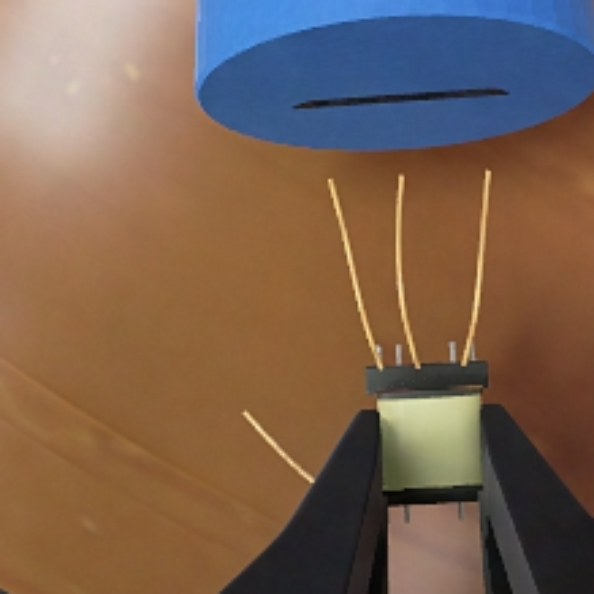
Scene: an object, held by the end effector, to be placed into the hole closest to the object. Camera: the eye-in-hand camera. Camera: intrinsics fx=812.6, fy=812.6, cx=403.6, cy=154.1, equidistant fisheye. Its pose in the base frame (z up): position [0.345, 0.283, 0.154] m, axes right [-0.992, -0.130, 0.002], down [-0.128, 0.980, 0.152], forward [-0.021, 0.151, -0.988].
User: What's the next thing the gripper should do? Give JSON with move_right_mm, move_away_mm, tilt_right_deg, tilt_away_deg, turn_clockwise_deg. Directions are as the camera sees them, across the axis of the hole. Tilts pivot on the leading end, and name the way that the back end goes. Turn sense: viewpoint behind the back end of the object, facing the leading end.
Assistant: {"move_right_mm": -0.5, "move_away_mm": -12.2, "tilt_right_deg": 1, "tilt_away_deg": -1, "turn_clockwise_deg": -1}

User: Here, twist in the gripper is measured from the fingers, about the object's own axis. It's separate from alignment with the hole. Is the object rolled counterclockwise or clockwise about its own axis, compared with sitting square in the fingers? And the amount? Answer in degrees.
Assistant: Clockwise, 1 deg

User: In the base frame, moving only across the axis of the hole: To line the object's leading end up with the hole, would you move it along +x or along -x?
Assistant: +x

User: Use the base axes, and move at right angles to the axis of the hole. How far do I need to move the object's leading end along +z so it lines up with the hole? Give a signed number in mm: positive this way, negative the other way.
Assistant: 11.2

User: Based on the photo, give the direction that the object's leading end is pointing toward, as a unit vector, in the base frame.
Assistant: [0.17, -0.91, -0.38]

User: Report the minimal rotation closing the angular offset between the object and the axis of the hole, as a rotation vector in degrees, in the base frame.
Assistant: [1, 0, 1]

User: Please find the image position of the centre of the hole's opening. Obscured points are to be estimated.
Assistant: (400, 98)

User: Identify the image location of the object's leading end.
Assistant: (409, 174)

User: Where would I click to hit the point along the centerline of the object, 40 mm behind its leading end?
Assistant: (424, 466)

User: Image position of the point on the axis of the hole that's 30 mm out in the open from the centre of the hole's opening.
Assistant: (416, 338)

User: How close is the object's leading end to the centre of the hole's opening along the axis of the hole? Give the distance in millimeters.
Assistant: 7.1 mm

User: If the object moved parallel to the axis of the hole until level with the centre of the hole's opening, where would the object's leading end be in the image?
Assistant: (406, 125)

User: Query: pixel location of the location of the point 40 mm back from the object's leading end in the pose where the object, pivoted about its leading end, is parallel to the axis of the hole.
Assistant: (428, 466)
